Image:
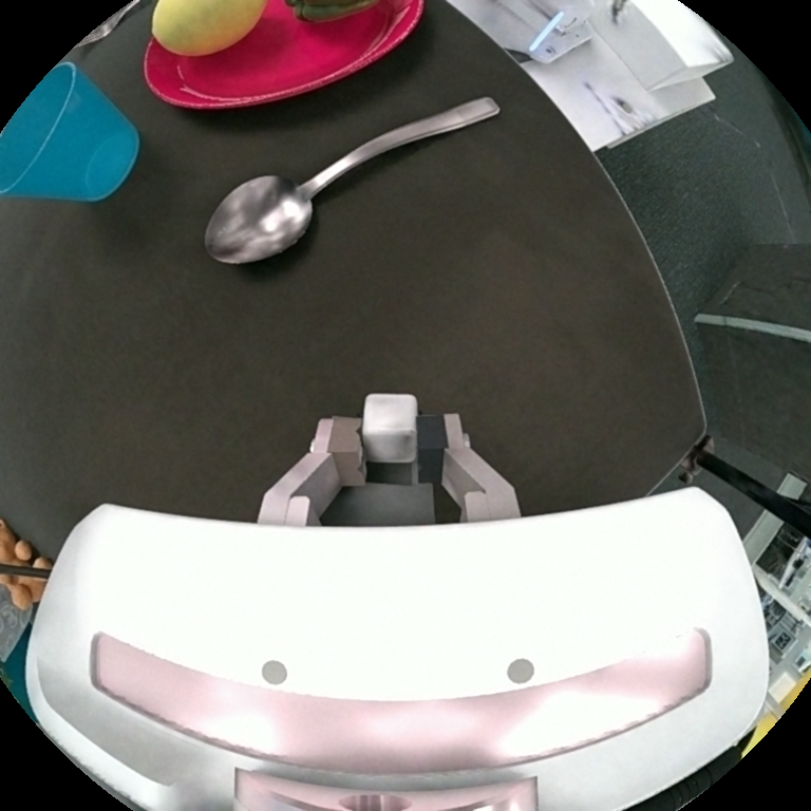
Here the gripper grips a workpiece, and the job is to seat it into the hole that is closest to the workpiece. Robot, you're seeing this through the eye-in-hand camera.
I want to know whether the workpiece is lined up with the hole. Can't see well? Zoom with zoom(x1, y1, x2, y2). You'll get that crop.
zoom(330, 400, 450, 520)
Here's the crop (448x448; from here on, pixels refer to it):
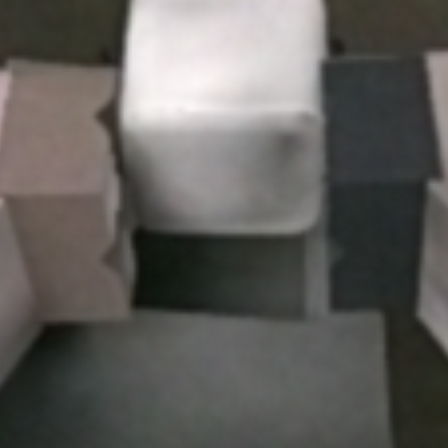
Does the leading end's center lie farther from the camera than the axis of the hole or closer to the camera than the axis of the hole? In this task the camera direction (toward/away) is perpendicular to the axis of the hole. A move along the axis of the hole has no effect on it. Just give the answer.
farther
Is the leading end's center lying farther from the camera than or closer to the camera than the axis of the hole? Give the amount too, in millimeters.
farther, 1.6 mm
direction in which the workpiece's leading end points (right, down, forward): [-0.04, 0.71, 0.71]
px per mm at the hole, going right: 9.5
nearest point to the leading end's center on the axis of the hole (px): [224, 178]
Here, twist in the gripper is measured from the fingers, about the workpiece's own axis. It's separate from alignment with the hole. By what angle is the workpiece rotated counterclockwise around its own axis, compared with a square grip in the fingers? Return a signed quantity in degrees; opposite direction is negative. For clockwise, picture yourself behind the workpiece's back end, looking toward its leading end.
0
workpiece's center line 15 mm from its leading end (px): [226, 65]
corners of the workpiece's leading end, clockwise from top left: [143, 97], [310, 99], [316, 240], [132, 237]
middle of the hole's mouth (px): [215, 218]
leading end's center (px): [225, 165]
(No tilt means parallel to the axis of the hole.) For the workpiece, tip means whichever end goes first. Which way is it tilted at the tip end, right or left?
right
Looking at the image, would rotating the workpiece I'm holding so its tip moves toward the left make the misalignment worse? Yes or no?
No
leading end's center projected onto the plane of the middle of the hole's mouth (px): [215, 205]
